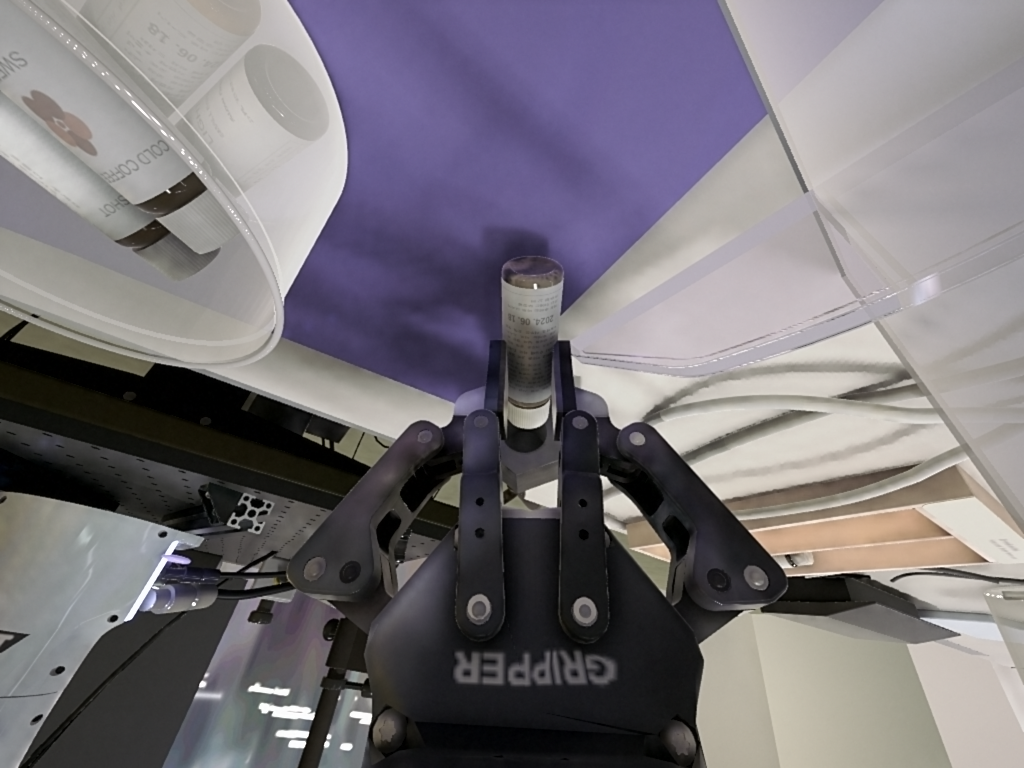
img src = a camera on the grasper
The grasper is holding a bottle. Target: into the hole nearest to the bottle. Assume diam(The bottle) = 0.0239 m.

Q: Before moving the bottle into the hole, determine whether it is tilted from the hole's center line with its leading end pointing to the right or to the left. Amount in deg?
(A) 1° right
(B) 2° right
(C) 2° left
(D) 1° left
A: C
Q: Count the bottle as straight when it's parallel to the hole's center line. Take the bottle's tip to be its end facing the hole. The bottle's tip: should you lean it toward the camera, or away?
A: away
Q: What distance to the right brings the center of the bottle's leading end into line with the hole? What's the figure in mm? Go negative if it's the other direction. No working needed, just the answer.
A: -1.8
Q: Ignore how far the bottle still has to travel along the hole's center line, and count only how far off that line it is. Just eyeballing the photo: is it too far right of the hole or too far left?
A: It's too far right.
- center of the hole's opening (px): (524, 432)
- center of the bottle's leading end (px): (527, 414)
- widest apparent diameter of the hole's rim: 45 px
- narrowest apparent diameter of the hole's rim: 40 px
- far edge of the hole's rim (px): (524, 412)
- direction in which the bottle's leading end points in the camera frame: [0.00, 0.78, 0.63]
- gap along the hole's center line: 19.7 mm
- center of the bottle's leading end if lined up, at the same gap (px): (523, 414)
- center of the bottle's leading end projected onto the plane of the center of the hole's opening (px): (527, 432)
